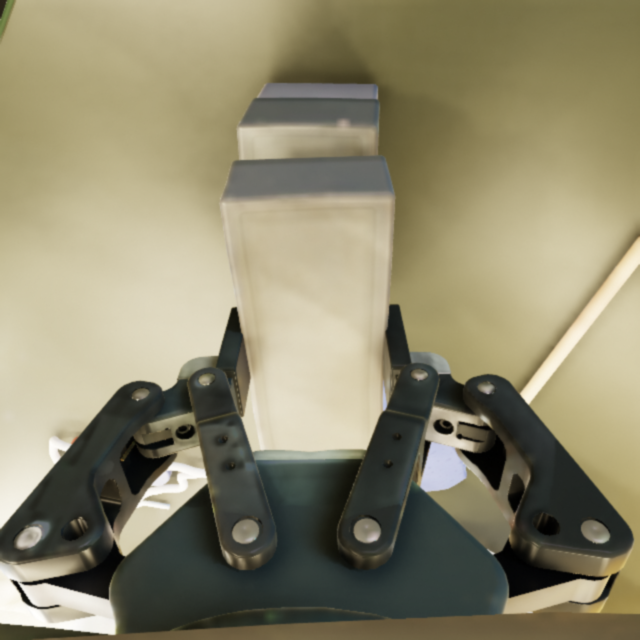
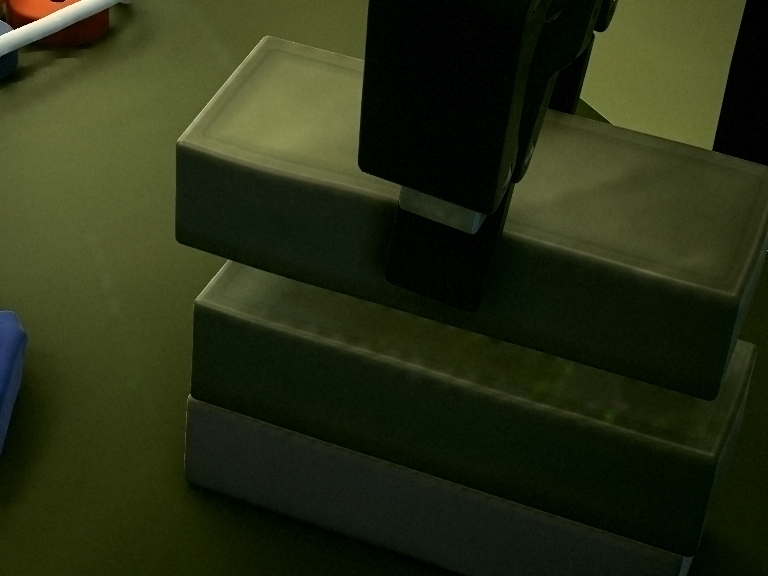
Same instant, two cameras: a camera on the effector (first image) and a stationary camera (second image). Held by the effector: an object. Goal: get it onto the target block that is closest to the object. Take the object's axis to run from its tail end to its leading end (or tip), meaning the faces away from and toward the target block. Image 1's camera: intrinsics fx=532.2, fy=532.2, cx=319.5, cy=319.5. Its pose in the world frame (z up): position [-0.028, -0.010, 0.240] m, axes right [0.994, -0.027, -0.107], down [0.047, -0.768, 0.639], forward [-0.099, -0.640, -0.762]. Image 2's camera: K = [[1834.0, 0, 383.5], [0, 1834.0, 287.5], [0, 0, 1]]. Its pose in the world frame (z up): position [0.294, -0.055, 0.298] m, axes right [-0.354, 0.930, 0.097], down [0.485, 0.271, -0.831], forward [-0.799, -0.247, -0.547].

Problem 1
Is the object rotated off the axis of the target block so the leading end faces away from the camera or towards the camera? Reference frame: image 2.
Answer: away
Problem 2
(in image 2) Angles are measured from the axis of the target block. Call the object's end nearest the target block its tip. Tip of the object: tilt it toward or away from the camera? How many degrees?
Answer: Toward, 6°
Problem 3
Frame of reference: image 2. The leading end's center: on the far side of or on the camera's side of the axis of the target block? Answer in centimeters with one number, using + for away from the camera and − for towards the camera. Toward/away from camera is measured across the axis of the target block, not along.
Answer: -0.28
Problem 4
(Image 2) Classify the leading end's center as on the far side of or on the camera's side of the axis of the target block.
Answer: camera's side
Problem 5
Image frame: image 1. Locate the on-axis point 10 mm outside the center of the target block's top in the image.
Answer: (308, 288)
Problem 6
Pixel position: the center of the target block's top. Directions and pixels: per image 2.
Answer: (479, 322)
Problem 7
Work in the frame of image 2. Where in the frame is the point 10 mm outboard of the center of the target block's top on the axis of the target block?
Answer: (485, 286)
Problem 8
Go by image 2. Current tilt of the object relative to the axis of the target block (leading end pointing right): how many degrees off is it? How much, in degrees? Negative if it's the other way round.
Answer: 1
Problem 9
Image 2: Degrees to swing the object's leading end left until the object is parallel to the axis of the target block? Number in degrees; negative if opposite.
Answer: 1
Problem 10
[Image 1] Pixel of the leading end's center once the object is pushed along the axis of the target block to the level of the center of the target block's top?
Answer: (320, 281)
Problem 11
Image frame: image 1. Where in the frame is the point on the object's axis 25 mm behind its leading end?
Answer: (315, 351)
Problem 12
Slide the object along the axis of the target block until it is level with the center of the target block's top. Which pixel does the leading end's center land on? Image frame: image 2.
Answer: (460, 325)
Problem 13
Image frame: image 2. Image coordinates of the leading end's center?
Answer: (470, 259)
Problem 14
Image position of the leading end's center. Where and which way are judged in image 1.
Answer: (315, 308)
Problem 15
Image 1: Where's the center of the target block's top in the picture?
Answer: (311, 274)
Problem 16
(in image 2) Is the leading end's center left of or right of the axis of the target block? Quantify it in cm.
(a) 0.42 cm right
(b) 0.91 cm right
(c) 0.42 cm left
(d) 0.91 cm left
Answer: c
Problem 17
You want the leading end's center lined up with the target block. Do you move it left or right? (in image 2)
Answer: right
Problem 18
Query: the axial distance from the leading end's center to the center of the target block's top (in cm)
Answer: 1.84 cm
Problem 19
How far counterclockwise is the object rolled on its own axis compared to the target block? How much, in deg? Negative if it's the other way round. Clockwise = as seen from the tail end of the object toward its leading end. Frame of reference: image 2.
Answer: 1
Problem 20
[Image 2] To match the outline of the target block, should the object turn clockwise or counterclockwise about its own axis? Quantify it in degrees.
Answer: clockwise, 1°
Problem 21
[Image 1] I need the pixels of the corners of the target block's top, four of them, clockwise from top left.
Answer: (232, 123), (378, 125), (367, 381), (265, 376)
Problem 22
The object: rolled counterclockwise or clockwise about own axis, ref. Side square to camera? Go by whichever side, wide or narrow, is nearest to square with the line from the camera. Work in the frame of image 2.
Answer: clockwise
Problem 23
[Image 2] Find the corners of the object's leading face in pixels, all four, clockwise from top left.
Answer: (262, 133), (762, 271), (713, 407), (173, 248)
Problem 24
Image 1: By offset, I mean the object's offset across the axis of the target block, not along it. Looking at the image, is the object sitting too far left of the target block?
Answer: No
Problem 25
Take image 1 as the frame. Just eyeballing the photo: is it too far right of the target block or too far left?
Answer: It's too far right.
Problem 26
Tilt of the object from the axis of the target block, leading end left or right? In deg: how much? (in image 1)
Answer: left, 6°
